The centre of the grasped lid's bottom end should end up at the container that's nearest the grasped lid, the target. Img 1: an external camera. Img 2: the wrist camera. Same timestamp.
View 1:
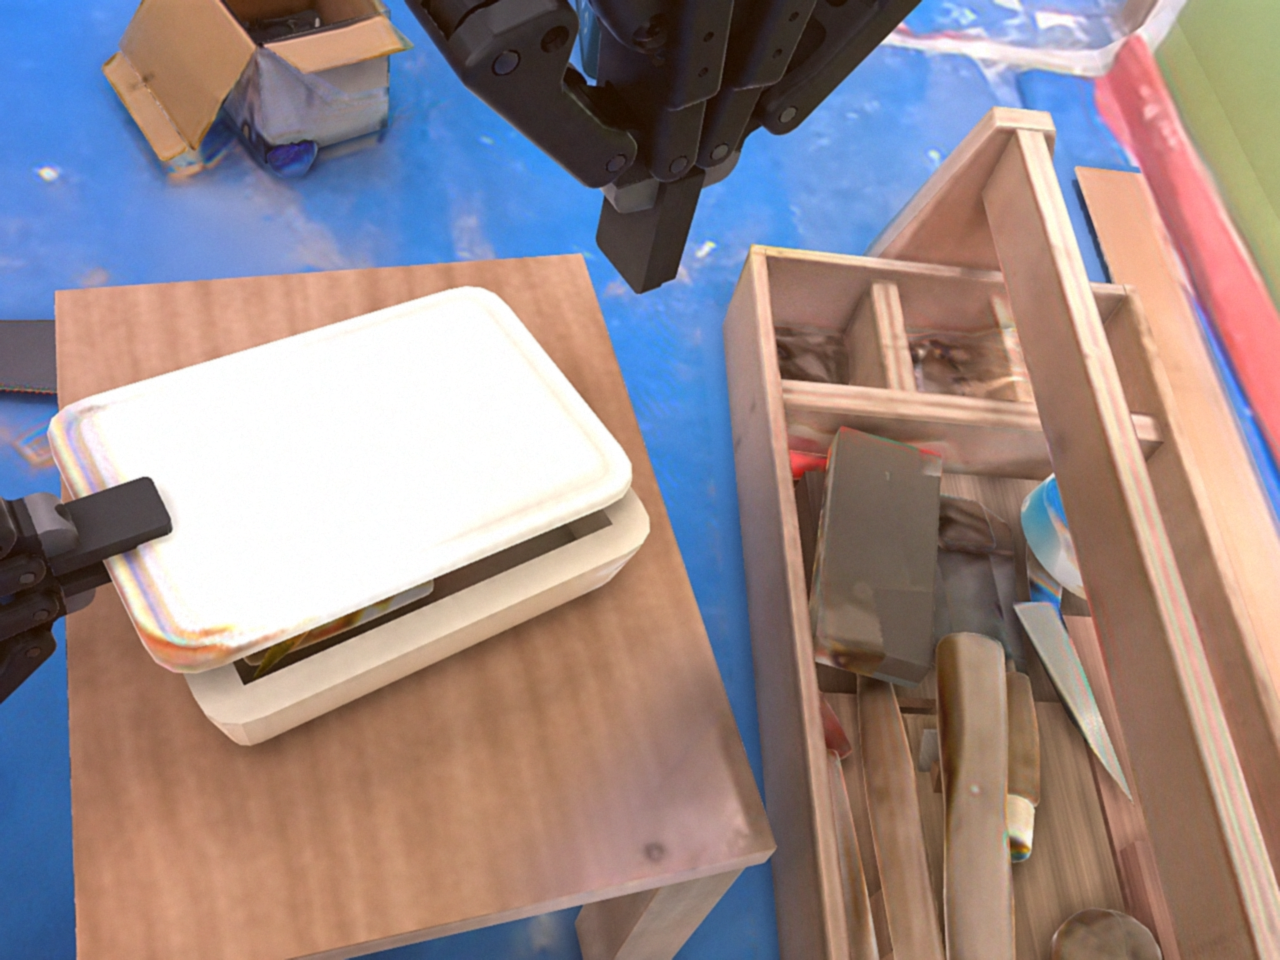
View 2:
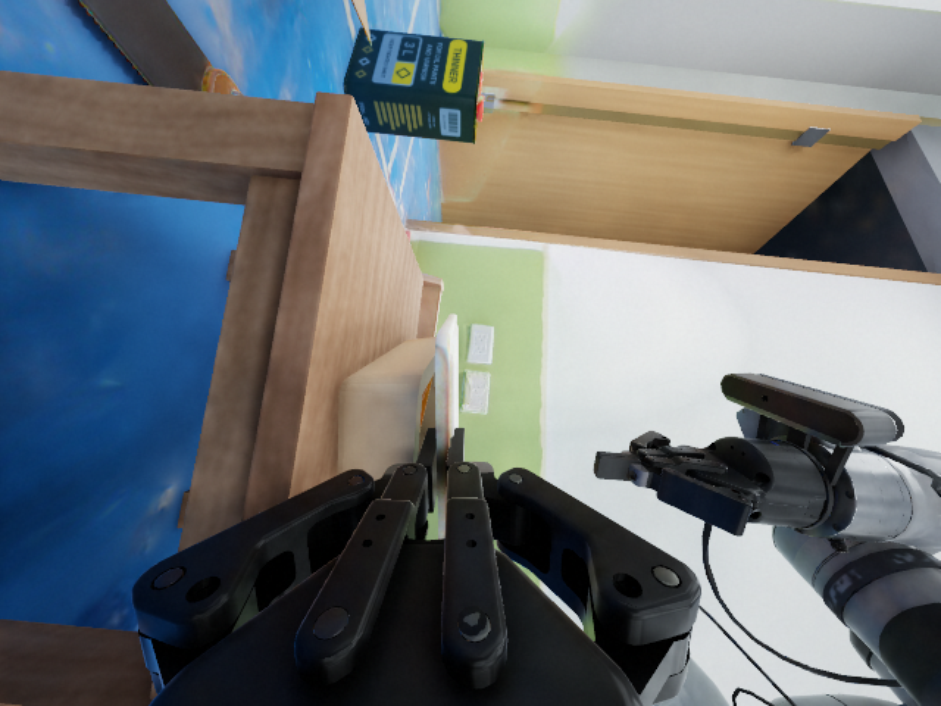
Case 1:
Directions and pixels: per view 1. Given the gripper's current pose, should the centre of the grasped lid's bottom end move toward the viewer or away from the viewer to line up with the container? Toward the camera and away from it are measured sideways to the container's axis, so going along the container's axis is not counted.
Toward
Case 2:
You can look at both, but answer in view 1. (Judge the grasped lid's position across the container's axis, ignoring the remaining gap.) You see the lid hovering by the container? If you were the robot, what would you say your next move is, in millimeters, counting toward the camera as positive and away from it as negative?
+13.3 mm
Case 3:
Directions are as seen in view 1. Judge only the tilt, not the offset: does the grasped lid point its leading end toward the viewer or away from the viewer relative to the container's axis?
Toward
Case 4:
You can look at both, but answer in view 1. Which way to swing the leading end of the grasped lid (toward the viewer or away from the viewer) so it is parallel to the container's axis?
Away
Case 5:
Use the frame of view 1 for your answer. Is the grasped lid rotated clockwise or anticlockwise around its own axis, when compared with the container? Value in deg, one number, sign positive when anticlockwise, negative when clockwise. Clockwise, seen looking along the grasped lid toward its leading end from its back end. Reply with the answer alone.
1
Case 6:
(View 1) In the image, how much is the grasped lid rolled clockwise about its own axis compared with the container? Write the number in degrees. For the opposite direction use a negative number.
-1
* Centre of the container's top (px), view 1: (384, 502)
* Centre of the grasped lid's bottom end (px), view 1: (350, 457)
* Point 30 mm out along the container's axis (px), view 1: (386, 454)
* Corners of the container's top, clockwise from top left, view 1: (85, 466), (516, 319), (666, 536), (212, 741)
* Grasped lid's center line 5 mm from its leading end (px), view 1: (350, 447)
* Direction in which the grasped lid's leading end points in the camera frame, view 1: [-0.16, 0.64, 0.75]
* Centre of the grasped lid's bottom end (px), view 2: (446, 402)
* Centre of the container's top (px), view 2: (433, 420)
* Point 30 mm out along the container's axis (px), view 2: (473, 424)
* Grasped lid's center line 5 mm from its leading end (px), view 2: (453, 402)
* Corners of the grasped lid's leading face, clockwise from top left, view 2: (450, 312), (451, 427), (439, 583), (433, 338)
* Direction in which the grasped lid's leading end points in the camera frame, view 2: [-1.00, 0.00, -0.03]
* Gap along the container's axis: 8.9 mm
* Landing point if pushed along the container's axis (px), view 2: (434, 401)
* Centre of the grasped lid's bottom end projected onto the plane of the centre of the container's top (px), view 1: (350, 471)
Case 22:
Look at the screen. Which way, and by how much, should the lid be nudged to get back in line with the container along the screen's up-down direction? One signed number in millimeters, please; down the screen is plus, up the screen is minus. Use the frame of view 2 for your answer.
+14.1 mm
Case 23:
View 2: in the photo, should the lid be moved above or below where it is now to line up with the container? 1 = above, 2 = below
2
